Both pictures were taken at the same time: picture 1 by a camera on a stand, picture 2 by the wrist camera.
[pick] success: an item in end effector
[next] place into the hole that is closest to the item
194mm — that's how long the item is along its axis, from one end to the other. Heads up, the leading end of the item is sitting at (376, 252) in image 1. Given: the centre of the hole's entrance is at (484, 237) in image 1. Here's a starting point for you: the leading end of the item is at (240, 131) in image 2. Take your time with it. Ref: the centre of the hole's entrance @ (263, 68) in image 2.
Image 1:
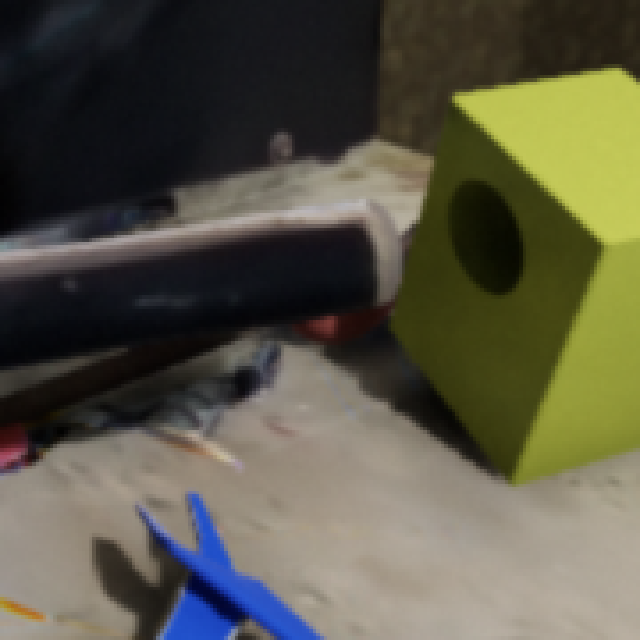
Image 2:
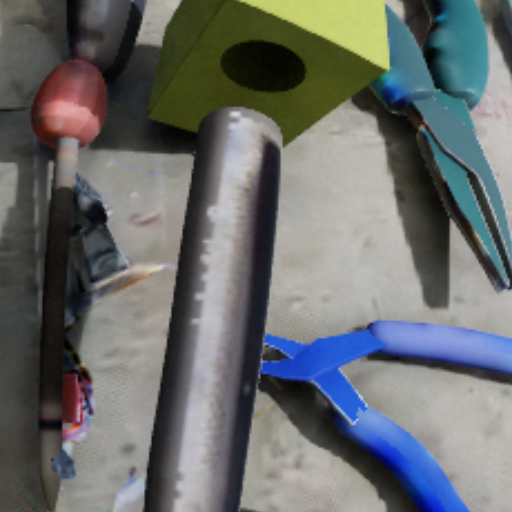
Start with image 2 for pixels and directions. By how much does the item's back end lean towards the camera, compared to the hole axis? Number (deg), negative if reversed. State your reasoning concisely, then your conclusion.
If it were straight, the item would be seen about 58° from end-on
It's seen about 55° from end-on
Its back end leans 58 - 55 = 3° nearer to the camera, so its leading end points further from the camera
=> +3
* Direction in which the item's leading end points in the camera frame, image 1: [0.93, -0.11, 0.34]
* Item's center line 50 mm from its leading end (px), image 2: (214, 357)
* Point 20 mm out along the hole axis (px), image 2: (256, 137)
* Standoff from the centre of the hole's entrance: 18.9 mm
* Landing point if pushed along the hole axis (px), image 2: (247, 66)
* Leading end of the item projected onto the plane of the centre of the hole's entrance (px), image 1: (470, 231)

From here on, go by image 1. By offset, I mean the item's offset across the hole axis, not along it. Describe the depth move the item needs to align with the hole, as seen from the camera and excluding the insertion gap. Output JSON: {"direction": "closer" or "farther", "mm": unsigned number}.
{"direction": "closer", "mm": 3.3}

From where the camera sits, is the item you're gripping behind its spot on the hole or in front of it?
Behind
